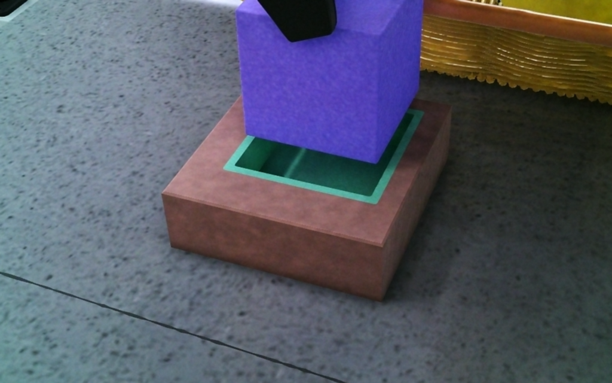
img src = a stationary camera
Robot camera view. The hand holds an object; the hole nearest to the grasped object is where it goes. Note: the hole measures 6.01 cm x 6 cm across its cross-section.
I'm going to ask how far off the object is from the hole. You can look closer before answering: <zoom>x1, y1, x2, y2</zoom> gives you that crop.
<zoom>160, 0, 520, 360</zoom>
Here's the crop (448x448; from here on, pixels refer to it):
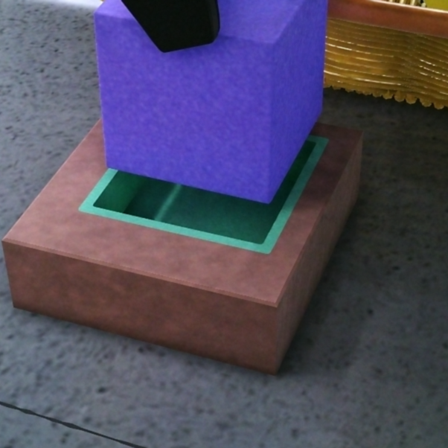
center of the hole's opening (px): (207,173)
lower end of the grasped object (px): (217,139)
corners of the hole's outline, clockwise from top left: (161,111), (317,142), (262,245), (91,206)
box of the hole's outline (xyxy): [91, 111, 317, 245]
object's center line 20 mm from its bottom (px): (216,90)
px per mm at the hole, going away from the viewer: 1.7
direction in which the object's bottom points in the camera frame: [0.03, 0.77, 0.63]
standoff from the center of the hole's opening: 4 mm
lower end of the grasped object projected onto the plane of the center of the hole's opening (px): (217,147)
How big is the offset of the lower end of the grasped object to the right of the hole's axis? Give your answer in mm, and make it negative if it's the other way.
4
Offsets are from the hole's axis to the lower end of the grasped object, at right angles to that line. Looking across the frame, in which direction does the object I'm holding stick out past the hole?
To the right.
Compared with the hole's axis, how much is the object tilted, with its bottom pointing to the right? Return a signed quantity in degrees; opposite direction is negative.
-1
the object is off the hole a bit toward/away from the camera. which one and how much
away, 15 mm
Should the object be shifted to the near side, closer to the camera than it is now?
Yes
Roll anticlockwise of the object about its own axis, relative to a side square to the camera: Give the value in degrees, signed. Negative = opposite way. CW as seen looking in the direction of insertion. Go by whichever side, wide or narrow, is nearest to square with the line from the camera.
-21
